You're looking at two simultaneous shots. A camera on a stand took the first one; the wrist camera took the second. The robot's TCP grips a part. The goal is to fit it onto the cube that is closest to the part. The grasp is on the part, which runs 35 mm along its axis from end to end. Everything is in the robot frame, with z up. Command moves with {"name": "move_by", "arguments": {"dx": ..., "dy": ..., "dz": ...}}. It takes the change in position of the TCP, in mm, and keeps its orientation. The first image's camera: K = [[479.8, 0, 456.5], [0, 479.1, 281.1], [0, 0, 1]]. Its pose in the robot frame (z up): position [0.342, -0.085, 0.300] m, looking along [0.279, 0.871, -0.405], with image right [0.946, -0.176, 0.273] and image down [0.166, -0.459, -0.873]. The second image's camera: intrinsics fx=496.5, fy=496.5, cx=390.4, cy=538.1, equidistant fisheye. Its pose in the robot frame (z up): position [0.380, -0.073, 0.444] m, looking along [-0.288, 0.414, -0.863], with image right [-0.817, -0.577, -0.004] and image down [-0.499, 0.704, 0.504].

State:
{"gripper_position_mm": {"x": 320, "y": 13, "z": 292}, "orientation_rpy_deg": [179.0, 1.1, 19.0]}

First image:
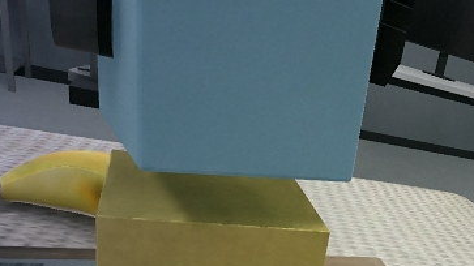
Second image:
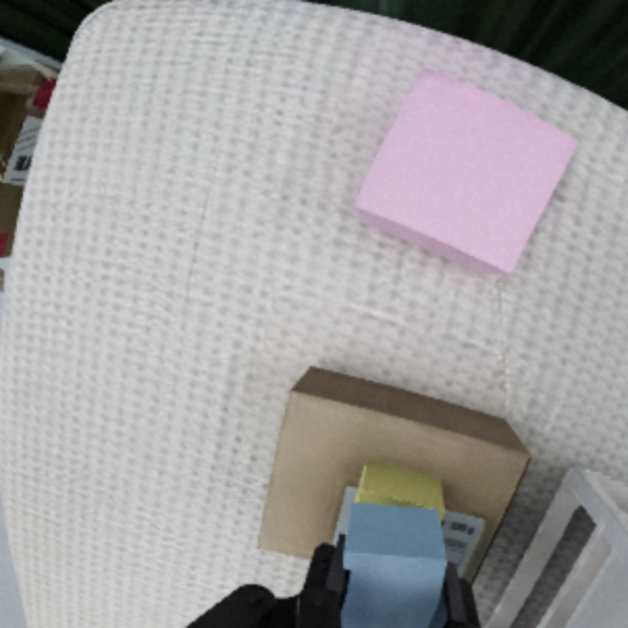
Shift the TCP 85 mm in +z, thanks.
{"name": "move_by", "arguments": {"dx": 0, "dy": 0, "dz": 85}}
